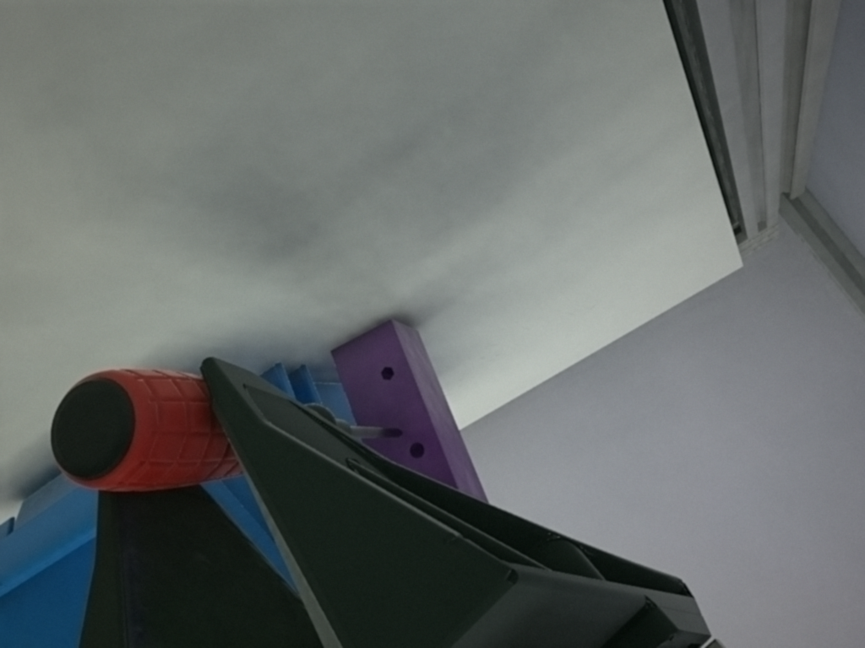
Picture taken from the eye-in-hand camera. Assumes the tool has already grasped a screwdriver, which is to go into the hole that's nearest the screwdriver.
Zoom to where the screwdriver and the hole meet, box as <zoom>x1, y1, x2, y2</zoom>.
<zoom>350, 400, 450, 500</zoom>
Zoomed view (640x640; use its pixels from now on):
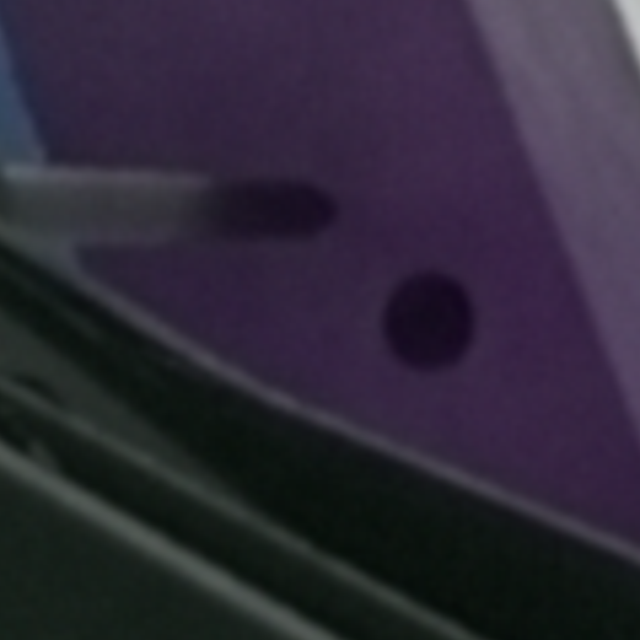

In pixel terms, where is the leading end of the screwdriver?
(327, 211)

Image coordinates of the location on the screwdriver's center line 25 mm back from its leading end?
(203, 209)

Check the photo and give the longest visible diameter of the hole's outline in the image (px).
103

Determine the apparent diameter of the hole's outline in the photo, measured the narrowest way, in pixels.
94

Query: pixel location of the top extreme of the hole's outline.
(425, 270)

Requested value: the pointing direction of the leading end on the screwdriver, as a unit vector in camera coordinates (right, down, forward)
[0.26, 0.19, 0.95]

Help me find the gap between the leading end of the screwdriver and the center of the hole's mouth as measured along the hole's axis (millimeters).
2.3

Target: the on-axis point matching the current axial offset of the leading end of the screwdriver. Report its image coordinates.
(416, 323)

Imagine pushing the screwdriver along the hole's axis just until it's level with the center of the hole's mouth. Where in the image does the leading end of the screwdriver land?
(340, 210)

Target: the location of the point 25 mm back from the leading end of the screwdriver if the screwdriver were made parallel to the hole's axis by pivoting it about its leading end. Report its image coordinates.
(176, 216)

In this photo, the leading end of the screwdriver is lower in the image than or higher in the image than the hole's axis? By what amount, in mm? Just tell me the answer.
8.1 mm higher

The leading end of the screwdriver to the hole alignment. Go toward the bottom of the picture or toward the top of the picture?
down

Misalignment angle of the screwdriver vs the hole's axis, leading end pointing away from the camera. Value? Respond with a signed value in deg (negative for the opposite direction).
4

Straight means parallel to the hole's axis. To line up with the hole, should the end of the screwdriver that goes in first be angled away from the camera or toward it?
toward

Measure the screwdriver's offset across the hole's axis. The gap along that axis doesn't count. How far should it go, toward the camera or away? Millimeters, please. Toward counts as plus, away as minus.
+6.1 mm

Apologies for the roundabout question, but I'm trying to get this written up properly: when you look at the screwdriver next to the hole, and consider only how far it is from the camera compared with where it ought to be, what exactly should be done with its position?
Move it closer to the camera
